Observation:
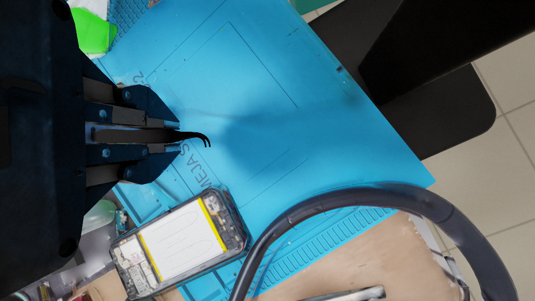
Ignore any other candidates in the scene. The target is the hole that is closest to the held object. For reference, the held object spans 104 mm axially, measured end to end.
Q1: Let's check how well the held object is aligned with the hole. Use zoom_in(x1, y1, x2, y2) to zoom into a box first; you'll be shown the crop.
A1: zoom_in(70, 80, 170, 180)
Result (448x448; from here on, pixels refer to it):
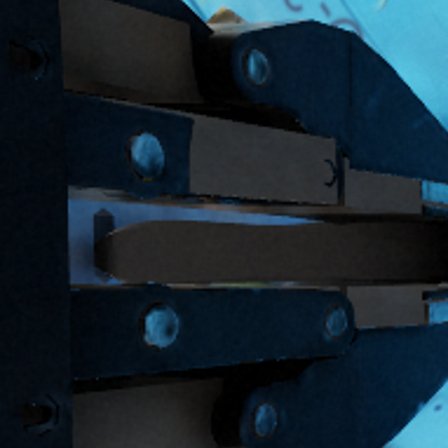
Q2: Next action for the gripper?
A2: Tilt the held object's back end 4° farther from the camera, pivoting on its leading end. Shift the held object 1.7 mm up in the image and 1.7 mm farther from the camera. Then push it straight in.
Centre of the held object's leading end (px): [100, 255]
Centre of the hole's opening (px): [104, 245]
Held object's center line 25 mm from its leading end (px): [209, 254]
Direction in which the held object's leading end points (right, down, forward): [-0.97, -0.01, 0.26]
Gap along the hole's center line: 1.1 mm
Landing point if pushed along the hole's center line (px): [95, 255]
